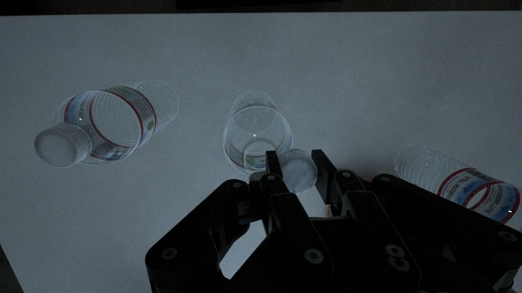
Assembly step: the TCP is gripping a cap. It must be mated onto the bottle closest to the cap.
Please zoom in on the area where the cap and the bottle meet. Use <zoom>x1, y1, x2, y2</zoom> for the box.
<zoom>220, 60, 370, 210</zoom>
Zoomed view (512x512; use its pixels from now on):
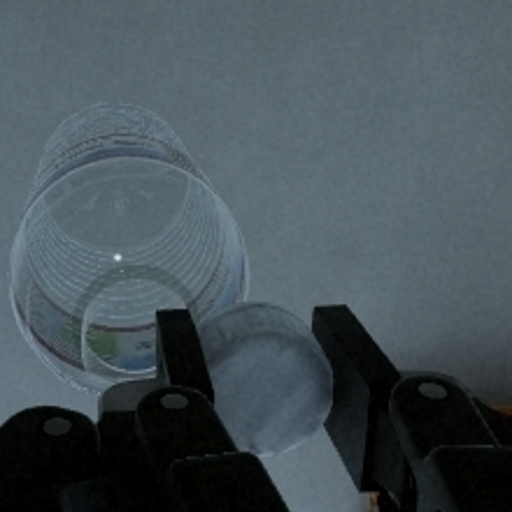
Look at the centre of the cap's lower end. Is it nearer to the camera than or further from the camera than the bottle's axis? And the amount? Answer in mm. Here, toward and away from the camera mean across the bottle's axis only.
Further, 8 mm
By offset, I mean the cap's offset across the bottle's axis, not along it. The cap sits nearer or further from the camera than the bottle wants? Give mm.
Further, 8 mm.
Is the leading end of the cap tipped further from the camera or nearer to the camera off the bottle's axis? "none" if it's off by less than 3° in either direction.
none
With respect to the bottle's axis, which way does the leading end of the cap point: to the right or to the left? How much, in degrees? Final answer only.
0°
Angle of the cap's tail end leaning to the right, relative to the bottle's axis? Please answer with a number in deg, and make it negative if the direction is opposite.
0
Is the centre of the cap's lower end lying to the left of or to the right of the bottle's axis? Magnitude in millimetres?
Right, 22 mm
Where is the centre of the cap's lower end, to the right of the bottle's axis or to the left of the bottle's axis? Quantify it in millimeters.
Right, 22 mm
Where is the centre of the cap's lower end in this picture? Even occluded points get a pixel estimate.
(251, 364)
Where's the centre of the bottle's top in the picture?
(136, 328)
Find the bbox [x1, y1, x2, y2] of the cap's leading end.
[183, 301, 318, 423]
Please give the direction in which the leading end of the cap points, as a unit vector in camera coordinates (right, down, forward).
[-0.05, -0.35, 0.93]
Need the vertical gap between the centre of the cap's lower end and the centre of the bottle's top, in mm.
18 mm
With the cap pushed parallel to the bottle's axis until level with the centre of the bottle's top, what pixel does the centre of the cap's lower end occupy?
(236, 331)
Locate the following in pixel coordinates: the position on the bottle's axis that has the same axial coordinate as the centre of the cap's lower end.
(141, 361)
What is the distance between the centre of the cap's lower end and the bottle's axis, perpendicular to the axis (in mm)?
23 mm
